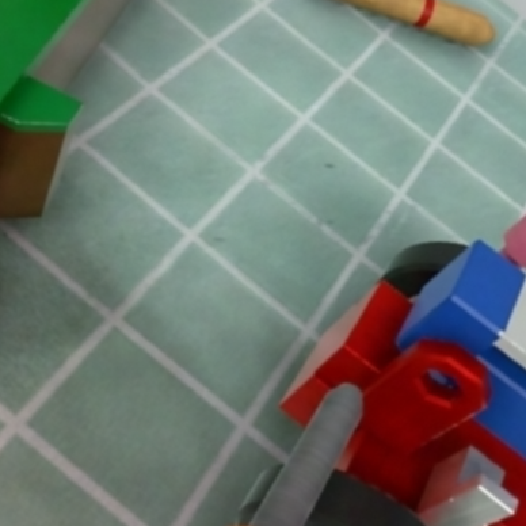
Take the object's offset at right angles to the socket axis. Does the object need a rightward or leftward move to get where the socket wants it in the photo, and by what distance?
Rightward, 15.6 mm
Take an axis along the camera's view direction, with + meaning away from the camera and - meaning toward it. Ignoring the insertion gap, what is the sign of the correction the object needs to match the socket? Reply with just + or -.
+
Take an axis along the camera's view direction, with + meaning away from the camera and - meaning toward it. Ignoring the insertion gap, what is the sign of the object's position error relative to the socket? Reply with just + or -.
-
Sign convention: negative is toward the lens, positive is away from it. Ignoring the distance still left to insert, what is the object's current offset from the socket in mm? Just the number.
-4.5
